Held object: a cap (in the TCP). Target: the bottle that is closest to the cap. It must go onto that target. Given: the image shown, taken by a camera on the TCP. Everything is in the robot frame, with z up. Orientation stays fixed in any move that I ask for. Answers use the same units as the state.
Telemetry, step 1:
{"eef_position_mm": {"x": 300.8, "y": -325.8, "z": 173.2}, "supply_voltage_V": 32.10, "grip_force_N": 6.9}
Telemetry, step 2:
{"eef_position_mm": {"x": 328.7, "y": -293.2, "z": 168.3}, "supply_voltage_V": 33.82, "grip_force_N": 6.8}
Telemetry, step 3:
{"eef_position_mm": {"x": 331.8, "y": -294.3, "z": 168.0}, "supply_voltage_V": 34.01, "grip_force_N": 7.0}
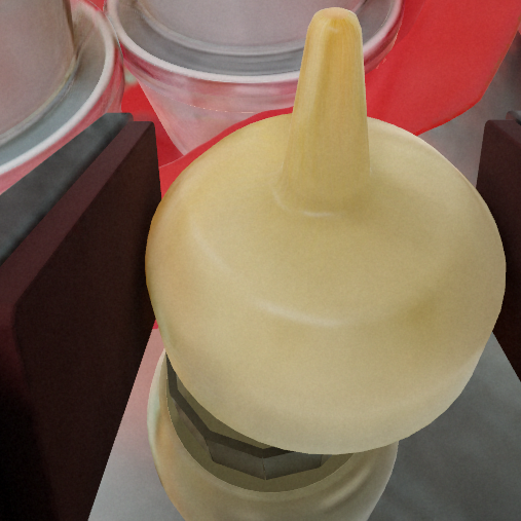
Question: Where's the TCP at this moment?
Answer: {"x": 331.8, "y": -294.3, "z": 168.0}
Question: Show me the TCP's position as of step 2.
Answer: {"x": 328.7, "y": -293.2, "z": 168.3}
